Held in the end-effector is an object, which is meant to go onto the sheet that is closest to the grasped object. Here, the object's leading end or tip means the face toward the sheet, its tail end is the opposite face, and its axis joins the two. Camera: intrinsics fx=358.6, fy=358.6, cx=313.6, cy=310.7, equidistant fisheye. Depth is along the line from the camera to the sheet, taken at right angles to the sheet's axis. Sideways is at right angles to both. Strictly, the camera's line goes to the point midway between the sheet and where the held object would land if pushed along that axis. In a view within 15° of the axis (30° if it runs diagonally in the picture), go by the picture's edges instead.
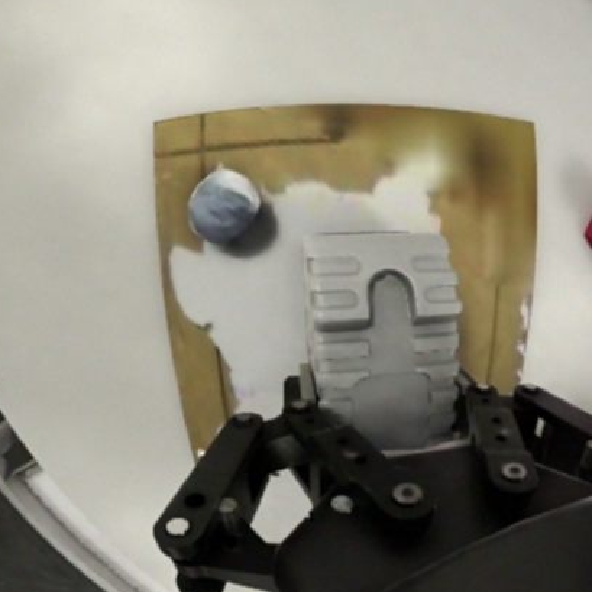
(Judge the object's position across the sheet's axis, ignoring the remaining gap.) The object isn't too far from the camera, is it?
No, it isn't.
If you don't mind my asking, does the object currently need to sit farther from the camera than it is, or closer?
farther
